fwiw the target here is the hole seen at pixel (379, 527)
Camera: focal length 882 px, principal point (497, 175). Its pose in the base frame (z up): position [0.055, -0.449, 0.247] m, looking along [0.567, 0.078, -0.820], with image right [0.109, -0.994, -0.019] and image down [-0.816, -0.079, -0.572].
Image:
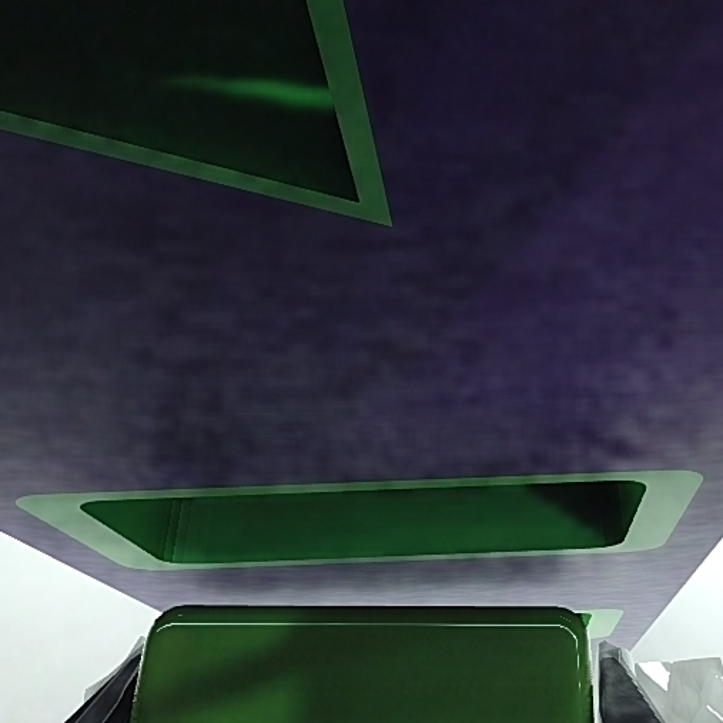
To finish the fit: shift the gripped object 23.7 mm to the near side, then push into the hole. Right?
No. Twist the gripped object 3.4° counterclockwise, as seen from its back end. Then make that move, and slide it straight in.
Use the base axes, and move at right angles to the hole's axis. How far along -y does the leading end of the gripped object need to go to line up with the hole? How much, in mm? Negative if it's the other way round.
2.9
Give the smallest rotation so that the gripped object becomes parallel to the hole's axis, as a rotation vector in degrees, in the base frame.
[0, 1, 2]
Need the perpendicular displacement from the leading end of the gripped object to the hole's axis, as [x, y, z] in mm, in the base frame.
[0.4, -2.9, 23.5]
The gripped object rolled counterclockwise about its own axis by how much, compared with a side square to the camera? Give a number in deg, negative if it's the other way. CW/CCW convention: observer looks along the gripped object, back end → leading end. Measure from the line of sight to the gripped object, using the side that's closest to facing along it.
4.5
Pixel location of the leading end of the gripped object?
(378, 617)
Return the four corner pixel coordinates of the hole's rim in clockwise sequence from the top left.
(68, 501), (650, 479), (621, 547), (166, 565)
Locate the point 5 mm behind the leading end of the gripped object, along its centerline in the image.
(375, 669)
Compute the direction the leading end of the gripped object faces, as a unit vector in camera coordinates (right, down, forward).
[0.00, -0.83, 0.55]
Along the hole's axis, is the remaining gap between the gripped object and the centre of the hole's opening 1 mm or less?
no
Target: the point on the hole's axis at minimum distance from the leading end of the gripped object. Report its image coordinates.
(377, 572)
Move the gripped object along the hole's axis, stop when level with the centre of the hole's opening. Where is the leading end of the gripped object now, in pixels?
(379, 579)
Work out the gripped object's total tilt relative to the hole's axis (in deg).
2.3°
